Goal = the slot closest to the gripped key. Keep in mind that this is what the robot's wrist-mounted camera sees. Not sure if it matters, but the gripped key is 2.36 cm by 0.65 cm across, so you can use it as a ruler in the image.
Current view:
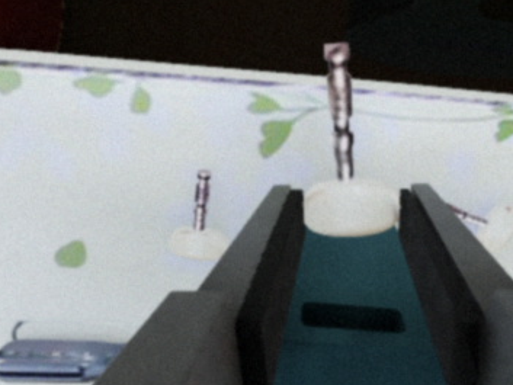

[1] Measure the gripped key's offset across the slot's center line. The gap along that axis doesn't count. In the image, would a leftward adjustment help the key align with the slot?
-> No
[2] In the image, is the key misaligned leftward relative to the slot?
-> Yes
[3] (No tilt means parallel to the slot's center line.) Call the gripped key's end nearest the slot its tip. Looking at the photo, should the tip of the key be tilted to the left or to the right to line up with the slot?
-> To the left.
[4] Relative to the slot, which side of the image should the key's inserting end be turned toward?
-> Left
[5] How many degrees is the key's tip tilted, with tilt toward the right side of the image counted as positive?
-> 12°
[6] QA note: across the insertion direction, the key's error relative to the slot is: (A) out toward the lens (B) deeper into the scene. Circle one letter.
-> B
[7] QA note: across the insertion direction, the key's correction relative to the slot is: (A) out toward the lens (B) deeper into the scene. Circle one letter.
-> A
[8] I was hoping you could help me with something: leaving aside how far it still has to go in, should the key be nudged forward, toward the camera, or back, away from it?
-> forward
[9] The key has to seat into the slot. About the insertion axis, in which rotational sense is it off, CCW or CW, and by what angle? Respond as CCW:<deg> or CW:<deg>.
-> CW:5
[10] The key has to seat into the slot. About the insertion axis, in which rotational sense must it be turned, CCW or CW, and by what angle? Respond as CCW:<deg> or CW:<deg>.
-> CCW:5
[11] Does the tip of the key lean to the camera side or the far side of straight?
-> It leans to the far side, by 3°.
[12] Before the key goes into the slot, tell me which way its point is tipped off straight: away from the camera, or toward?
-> Away
